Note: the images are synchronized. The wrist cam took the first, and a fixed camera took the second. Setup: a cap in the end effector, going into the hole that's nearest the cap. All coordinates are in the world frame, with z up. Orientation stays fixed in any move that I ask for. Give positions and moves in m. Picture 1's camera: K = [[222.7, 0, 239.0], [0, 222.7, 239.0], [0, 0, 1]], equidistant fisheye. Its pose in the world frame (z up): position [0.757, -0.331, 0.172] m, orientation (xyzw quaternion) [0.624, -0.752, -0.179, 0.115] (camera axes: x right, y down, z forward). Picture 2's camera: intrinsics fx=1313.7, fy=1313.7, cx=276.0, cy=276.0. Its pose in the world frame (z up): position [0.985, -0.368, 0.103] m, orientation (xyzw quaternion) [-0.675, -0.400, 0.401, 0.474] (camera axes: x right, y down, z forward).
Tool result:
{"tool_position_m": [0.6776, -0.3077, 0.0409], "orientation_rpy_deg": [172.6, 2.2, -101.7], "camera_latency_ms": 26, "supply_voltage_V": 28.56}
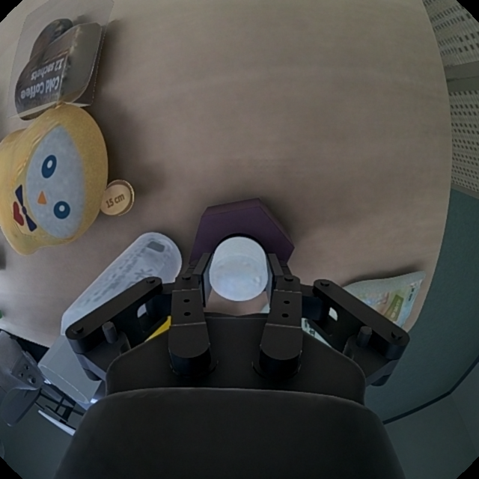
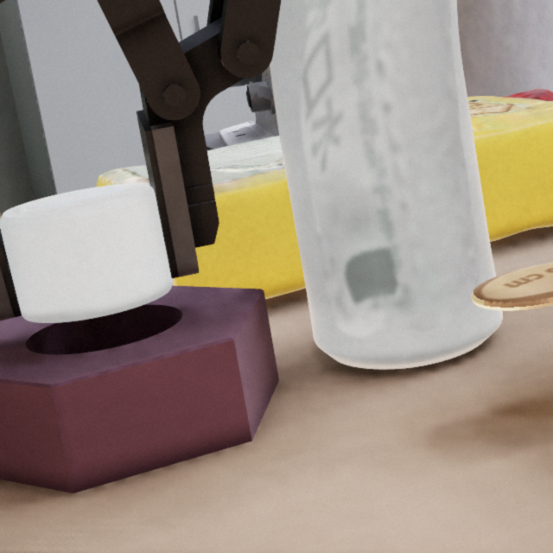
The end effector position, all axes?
[0.6776, -0.3077, 0.0409]
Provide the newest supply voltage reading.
28.56 V
